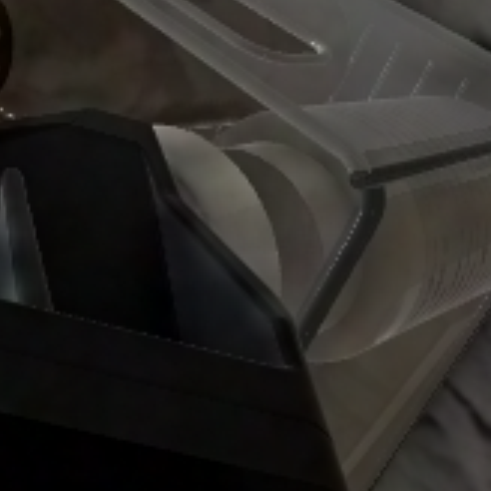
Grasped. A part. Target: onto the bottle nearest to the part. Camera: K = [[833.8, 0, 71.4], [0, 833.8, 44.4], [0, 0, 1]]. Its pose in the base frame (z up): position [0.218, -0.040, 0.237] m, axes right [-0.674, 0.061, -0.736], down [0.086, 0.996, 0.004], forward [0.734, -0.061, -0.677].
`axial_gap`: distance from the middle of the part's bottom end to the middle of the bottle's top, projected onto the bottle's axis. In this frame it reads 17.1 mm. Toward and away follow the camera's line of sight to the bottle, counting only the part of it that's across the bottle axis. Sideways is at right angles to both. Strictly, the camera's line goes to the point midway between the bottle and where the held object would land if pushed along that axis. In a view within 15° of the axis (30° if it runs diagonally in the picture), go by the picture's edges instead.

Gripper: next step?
Tilt the part's back end 4 degrees toward the top of the picture, pivoting on its leading end. Move the part 3.0 mm toward the bottom of the picture. Then guide it straight on.
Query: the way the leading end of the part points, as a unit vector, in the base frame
[0.02, -0.06, -1.00]
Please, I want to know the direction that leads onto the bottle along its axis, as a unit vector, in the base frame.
[0.00, 0.00, -1.00]
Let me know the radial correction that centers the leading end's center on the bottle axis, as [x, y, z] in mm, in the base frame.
[-0.8, 2.8, 0.0]
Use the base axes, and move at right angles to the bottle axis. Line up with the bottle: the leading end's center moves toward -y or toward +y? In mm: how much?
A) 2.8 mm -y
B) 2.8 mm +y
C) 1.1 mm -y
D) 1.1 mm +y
B
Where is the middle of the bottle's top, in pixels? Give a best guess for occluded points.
[233, 249]
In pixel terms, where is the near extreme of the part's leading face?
[273, 220]
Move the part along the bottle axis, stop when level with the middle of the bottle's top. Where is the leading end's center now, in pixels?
[228, 234]
